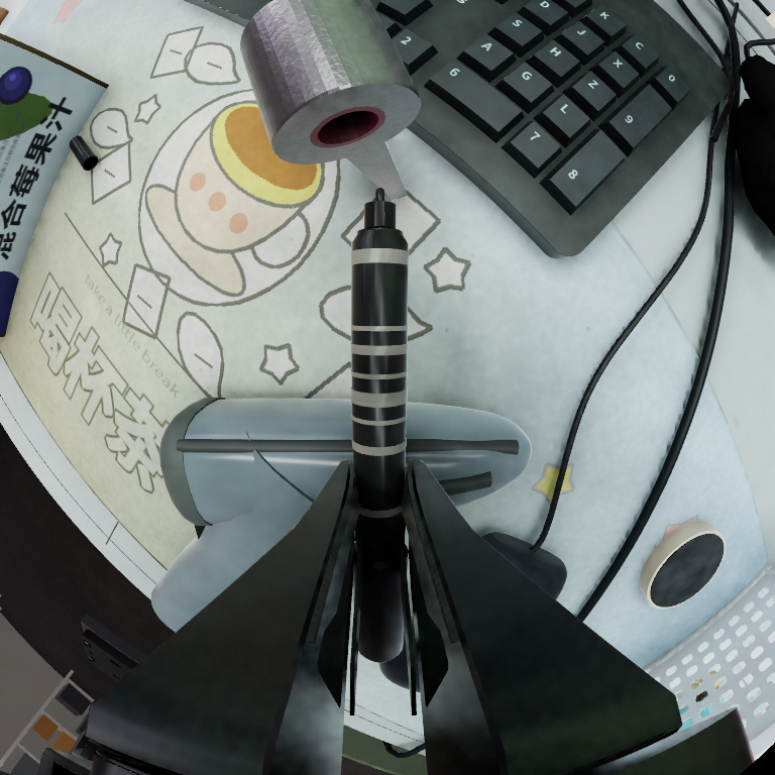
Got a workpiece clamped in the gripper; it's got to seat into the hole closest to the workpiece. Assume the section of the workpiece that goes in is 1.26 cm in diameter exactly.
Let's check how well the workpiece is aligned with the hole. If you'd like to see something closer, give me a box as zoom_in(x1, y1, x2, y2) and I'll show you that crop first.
zoom_in(190, 50, 570, 430)
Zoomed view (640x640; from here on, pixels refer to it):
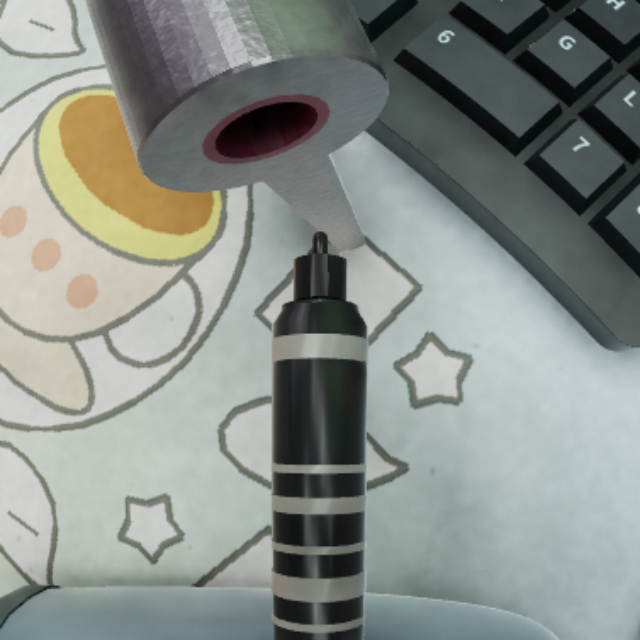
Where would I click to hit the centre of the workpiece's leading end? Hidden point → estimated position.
(320, 231)
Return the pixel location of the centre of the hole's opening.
(266, 131)
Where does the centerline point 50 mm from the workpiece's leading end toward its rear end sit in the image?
(318, 603)
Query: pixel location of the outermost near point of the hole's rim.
(256, 108)
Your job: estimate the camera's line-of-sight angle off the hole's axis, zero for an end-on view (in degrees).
63 degrees
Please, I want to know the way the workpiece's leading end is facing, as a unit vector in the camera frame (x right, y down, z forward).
[0.01, -0.98, -0.21]
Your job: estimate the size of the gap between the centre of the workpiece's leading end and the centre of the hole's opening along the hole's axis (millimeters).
13.1 mm
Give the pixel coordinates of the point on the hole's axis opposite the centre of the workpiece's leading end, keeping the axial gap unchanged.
(300, 218)
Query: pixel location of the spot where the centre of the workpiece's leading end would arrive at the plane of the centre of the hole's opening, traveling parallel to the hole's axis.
(288, 149)
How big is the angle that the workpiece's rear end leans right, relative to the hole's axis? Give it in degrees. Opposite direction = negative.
-20
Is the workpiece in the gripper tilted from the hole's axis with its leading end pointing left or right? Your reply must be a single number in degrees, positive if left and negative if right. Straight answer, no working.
-20
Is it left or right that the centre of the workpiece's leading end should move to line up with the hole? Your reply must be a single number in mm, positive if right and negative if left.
-1.8
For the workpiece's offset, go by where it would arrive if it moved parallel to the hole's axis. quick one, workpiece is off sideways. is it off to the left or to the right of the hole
to the right
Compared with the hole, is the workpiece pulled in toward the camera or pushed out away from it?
Pushed out
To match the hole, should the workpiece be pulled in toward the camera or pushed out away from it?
Pulled in
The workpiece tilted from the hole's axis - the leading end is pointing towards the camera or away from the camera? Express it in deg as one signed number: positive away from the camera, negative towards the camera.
2
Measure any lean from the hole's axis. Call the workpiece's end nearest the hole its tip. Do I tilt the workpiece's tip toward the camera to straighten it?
Yes.
